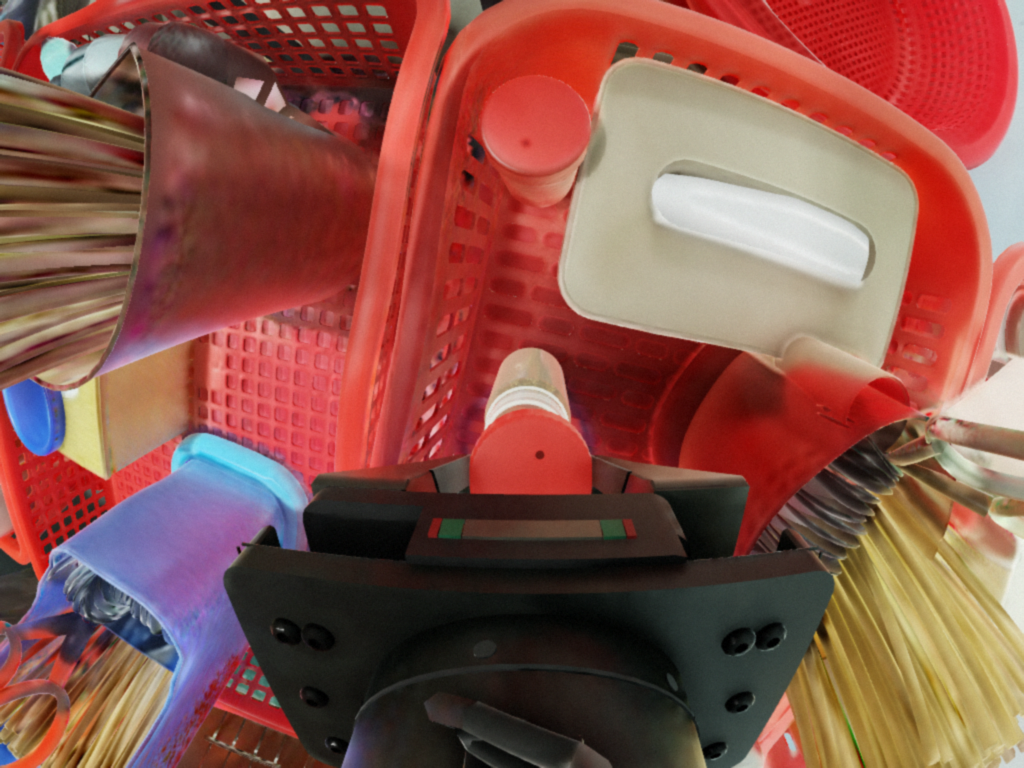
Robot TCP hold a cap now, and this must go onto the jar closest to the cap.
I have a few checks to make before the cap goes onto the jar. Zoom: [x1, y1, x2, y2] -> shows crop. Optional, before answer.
[400, 300, 640, 540]
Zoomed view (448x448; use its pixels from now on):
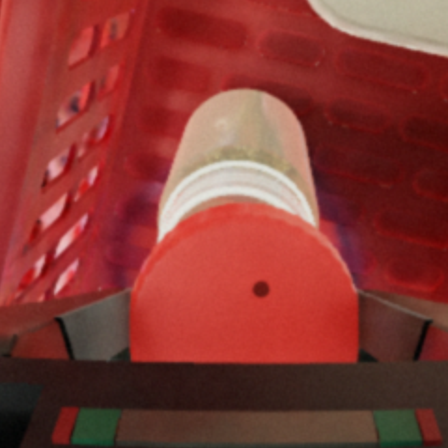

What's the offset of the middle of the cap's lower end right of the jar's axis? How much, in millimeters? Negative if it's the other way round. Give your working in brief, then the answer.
Leading end at (244, 312), jar at (235, 261)
Gap along the axis ≈ 26.7 mm
Pushed straight on, it lands at (246, 260)
Its miss has a component of 11.5 px right
Scale that way ≈ 4.55 px/mm
Offset = 11.5 / 4.55 = 2.5 mm
So: 2.5

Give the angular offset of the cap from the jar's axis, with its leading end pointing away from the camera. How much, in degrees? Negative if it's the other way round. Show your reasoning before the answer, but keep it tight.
Leading end at (244, 312)
10 mm back along its center line: (244, 324)
If it were straight, that would be at (243, 336)
The difference has a component of 10.9 px closer to the camera
At about 4.91 px/mm, that's 10.9 / 4.91 = 2.2 mm
Its back end leans asin(2.2 / 10) = 13° that way, so its leading end points farther from the camera
So: 13
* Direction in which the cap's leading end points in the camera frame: [0.04, -0.05, 1.00]
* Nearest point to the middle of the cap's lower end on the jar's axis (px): (231, 313)
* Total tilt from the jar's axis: 13°
